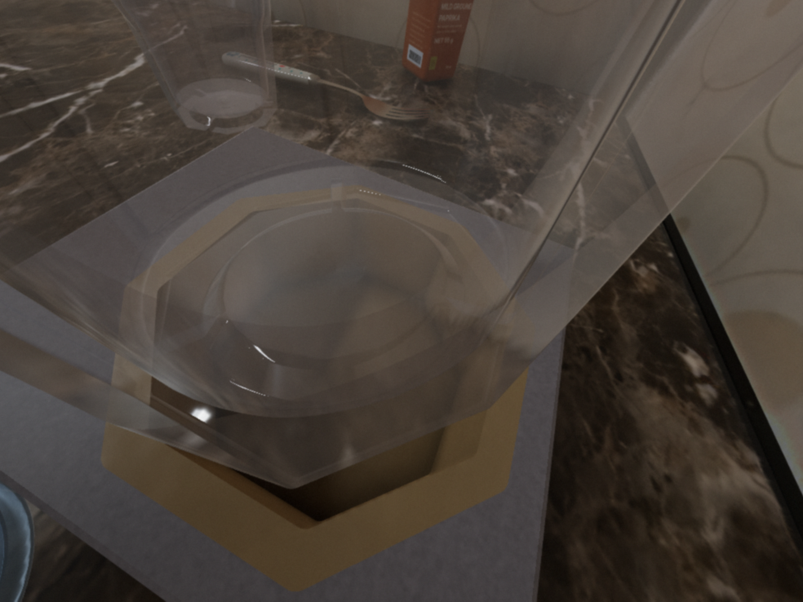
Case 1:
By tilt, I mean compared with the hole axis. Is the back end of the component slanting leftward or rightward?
It slants leftward.
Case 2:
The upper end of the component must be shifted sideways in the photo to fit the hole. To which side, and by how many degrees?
Right, 7°
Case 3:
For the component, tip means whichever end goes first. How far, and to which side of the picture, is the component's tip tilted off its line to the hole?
7° to the right
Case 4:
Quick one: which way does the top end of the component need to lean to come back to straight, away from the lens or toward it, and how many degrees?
Toward the lens, 8°
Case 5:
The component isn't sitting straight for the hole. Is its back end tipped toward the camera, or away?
Away
